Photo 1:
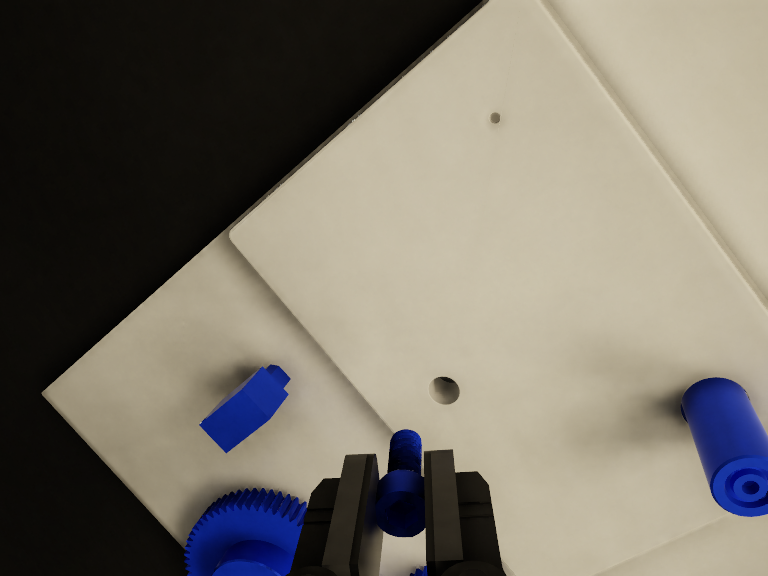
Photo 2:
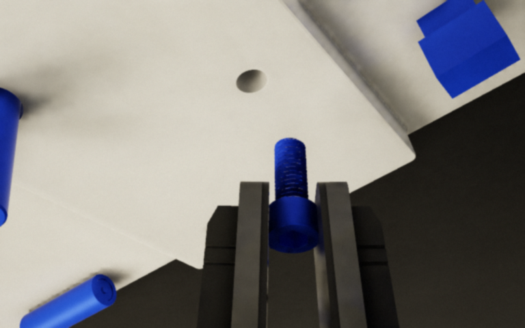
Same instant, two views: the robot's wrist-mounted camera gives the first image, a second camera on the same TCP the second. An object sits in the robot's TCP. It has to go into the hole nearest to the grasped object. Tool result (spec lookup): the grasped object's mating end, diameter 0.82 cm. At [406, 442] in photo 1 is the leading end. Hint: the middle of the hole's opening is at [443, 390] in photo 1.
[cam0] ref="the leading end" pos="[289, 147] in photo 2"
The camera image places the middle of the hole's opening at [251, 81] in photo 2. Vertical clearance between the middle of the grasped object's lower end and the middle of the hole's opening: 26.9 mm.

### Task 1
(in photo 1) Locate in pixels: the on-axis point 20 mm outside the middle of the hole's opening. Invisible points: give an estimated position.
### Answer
[432, 426]

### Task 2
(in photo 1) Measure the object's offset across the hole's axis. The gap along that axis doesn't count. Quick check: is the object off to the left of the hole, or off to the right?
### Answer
It's off to the left.

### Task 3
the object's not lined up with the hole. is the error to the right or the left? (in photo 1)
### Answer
to the left

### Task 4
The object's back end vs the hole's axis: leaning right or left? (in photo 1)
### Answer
right

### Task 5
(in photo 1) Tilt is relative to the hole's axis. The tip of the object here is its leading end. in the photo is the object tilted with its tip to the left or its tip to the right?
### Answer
left

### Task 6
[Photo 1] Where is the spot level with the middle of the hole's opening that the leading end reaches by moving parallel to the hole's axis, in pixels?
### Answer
[424, 393]

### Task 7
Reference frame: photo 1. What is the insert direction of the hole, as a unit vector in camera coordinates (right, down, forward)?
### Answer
[0.23, -0.34, 0.91]

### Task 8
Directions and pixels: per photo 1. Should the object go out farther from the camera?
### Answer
No

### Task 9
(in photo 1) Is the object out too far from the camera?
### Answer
Yes

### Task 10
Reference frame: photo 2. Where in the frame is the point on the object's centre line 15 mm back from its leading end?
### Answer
[291, 193]

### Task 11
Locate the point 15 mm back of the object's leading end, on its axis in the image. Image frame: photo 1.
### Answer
[404, 477]

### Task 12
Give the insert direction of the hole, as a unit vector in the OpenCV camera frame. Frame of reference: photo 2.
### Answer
[-0.17, -0.78, 0.61]

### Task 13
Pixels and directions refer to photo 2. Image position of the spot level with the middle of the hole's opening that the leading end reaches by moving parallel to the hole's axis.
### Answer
[271, 77]
